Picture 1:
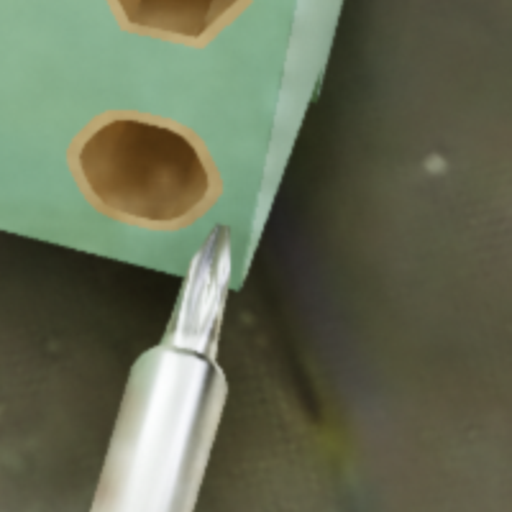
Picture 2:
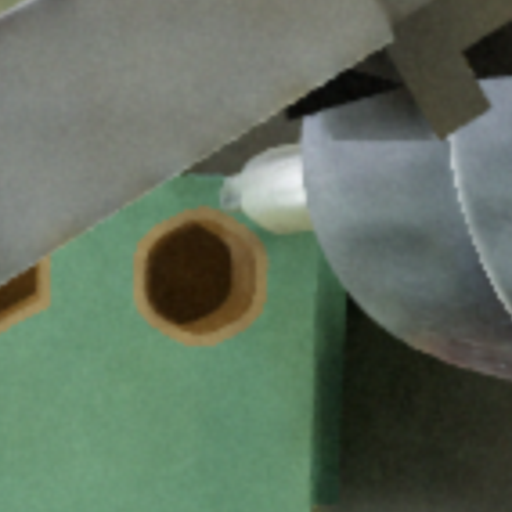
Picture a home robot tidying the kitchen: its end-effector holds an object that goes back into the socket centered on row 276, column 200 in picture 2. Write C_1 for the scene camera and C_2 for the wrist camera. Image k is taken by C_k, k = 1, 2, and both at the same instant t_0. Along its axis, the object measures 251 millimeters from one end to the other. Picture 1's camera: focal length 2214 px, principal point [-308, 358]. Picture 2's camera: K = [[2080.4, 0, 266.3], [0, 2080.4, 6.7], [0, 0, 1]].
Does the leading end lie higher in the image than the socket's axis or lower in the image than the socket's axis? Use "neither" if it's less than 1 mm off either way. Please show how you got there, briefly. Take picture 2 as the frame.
Leading end at [224, 198], socket at [200, 276]
Gap along the axis ≈ 2.6 mm
Pushed straight in, it lands at [222, 198]
Its miss has a component of 78.4 px up in the image
Scale that way ≈ 8.2 px/mm
Offset = 78.4 / 8.2 = 9.6 mm
Final answer: Higher
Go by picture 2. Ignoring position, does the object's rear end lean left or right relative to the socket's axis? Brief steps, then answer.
Leading end at [224, 198]
50 mm back along its center line: [388, 171]
If it were straight, that would be at [275, 190]
The difference has a component of 115.4 px right
At about 10.02 px/mm, that's 115.4 / 10.02 = 11.5 mm
Its rear end leans asin(11.5 / 50) = 13° that way, so its leading end points left
Final answer: Right
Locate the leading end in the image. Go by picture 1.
[223, 224]
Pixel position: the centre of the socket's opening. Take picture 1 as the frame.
[143, 171]
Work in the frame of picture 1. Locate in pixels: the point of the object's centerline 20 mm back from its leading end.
[178, 385]
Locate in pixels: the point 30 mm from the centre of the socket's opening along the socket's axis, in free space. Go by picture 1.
[60, 368]
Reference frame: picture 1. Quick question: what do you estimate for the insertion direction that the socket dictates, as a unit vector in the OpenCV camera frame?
[0.39, -0.70, 0.59]
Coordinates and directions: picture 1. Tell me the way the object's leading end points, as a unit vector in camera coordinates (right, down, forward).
[0.33, -0.85, 0.42]
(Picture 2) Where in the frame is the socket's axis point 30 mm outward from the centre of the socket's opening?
[225, 283]
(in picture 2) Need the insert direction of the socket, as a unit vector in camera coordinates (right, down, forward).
[-0.12, 0.11, 0.99]
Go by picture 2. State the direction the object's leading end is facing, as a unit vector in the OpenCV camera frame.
[-0.35, 0.14, 0.93]
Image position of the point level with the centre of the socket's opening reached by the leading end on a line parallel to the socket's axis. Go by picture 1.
[229, 208]
